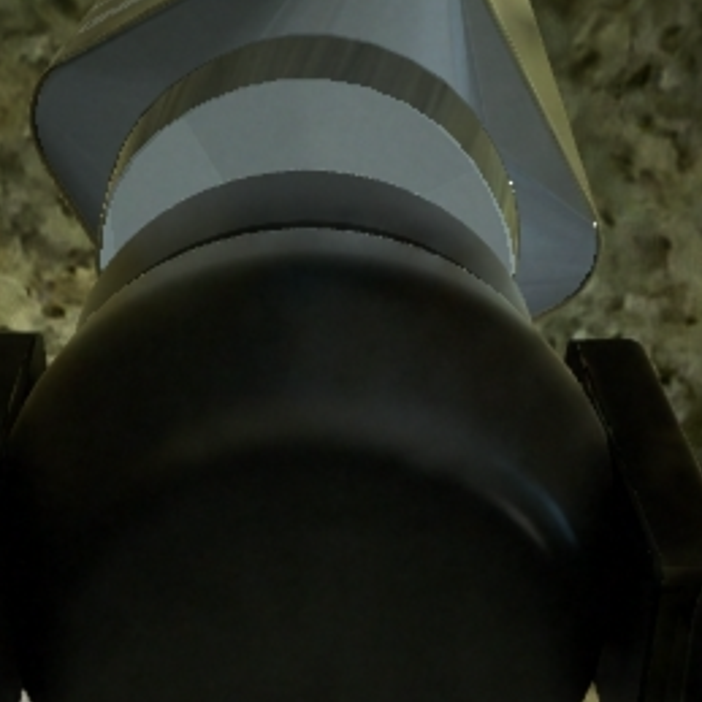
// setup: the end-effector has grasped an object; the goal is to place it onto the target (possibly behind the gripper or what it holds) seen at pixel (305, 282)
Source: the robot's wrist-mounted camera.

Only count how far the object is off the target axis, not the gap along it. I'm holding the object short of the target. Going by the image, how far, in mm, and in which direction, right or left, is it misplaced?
1.4 mm, right

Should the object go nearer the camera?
Yes

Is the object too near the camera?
No

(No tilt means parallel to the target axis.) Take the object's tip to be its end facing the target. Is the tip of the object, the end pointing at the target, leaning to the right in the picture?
No
